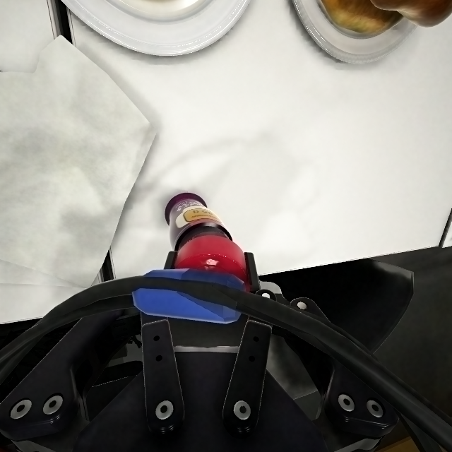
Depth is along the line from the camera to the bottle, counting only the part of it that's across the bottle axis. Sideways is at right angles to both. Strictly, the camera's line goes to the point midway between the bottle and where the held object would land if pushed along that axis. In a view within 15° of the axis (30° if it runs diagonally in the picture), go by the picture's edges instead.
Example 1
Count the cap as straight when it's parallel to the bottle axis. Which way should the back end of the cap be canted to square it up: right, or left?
It should be canted right.

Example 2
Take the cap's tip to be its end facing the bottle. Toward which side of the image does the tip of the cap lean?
Right
